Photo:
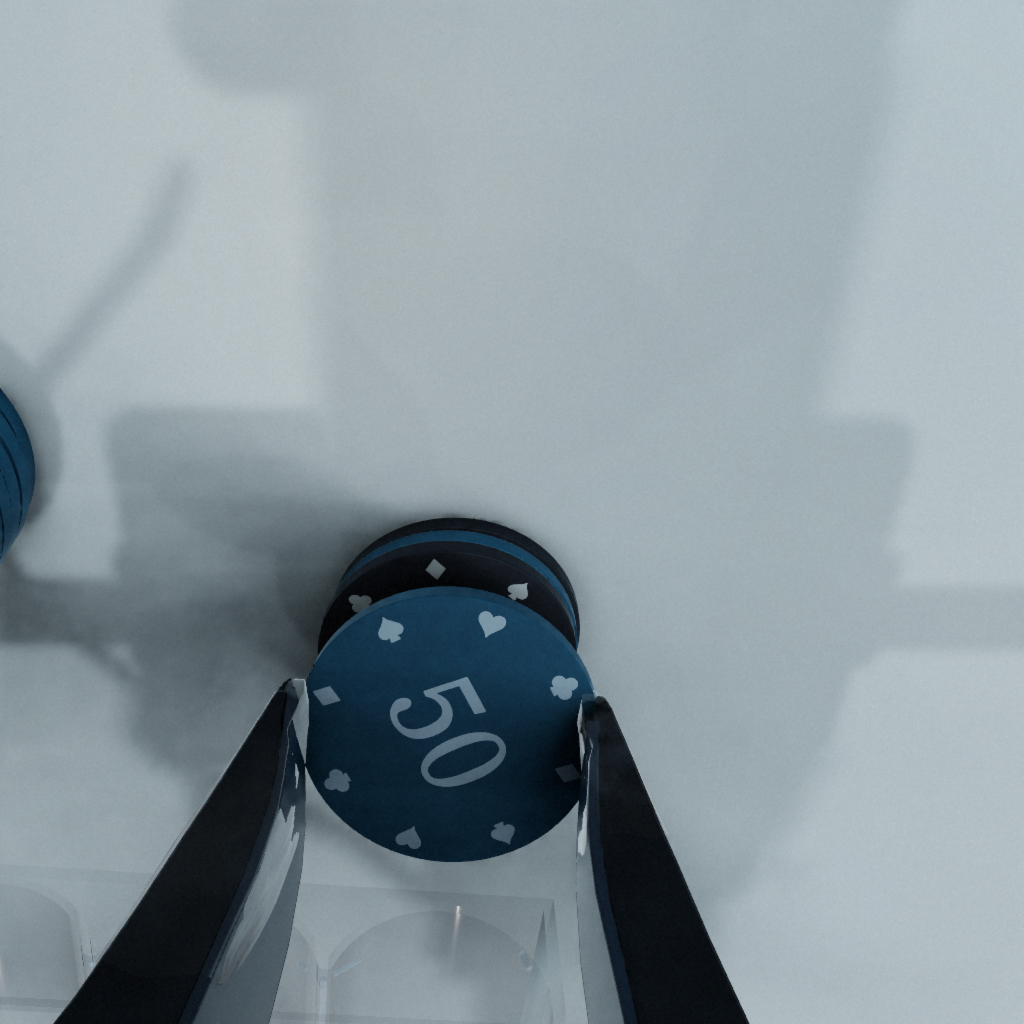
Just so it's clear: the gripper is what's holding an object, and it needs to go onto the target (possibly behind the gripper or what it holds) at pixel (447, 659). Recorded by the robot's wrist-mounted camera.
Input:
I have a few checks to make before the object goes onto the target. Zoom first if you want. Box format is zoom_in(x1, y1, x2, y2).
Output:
zoom_in(120, 380, 720, 980)
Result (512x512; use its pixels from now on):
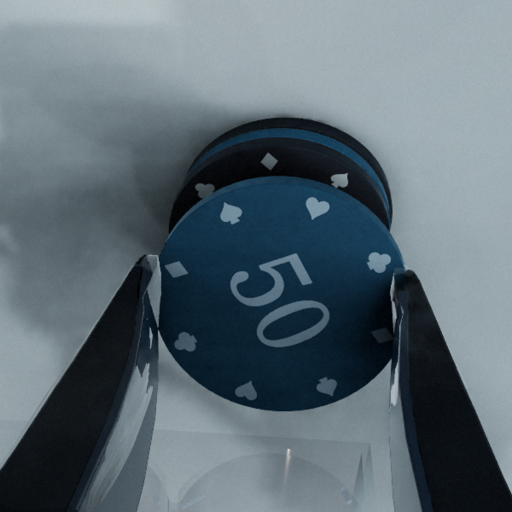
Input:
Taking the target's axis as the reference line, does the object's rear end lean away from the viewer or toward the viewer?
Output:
Toward
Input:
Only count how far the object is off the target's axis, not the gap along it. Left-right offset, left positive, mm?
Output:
-0.7 mm
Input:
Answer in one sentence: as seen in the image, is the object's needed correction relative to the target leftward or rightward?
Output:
Its needed correction is leftward.
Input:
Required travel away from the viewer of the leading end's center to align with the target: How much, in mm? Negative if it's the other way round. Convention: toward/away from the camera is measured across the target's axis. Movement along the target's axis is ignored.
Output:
5.3
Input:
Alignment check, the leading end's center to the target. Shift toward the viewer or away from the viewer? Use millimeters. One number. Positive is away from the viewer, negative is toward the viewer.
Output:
5.3
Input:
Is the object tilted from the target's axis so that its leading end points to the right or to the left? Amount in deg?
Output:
3.1 degrees right
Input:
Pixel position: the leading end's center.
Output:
(281, 292)
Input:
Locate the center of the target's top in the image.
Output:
(279, 238)
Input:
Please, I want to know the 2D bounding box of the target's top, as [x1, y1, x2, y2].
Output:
[168, 146, 390, 320]
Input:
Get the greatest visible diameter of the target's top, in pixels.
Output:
222
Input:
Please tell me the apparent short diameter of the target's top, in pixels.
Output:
173
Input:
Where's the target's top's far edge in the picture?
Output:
(276, 321)
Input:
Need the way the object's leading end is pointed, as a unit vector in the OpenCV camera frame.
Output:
[0.02, -0.31, 0.95]
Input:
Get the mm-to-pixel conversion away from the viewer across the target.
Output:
4.5
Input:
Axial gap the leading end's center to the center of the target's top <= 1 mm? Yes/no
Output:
No
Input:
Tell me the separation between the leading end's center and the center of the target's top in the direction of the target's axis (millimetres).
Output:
19.6
